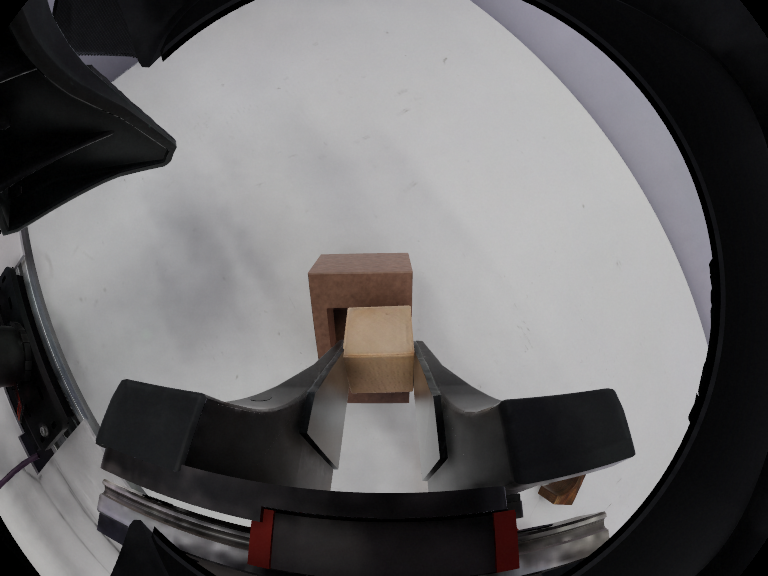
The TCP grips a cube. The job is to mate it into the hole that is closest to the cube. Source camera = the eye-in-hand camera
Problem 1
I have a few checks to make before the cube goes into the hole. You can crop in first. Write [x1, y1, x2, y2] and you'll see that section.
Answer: [280, 220, 480, 420]
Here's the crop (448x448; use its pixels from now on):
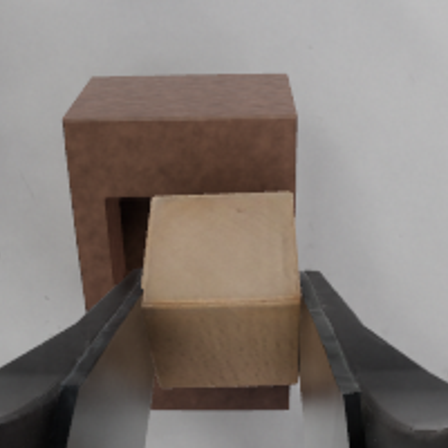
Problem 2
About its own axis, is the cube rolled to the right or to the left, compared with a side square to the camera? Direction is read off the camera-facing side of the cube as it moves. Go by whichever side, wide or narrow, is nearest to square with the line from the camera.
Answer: Left
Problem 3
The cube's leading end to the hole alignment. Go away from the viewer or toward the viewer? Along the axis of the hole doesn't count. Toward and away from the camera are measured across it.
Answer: Away
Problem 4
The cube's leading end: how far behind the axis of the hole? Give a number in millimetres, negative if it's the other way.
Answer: -11.8
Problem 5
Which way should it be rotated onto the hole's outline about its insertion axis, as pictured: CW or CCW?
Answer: CW
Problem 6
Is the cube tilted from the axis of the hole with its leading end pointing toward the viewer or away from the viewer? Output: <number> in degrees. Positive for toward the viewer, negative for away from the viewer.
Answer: 18
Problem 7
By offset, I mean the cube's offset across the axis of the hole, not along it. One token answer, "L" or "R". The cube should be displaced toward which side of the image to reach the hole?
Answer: L
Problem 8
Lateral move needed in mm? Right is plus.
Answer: -12.0 mm
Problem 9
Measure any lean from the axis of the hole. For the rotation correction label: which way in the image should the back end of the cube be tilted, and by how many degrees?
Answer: Left, 3°
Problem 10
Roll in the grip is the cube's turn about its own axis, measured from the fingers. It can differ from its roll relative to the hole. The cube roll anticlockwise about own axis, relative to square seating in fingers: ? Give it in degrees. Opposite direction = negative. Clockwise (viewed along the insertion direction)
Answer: 1
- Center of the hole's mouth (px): (173, 254)
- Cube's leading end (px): (225, 239)
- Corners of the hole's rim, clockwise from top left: (104, 197), (236, 196), (238, 306), (116, 306)
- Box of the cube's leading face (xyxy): [151, 189, 292, 283]
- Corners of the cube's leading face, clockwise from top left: (151, 194), (292, 189), (291, 279), (167, 283)
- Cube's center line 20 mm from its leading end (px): (224, 309)
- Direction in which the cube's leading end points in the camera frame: [0.00, -0.65, 0.76]
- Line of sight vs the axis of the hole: 30 deg
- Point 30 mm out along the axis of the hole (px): (161, 324)
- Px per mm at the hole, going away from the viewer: 3.4
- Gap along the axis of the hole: 11.0 mm
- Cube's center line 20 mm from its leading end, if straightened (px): (223, 287)
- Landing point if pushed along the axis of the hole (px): (226, 218)
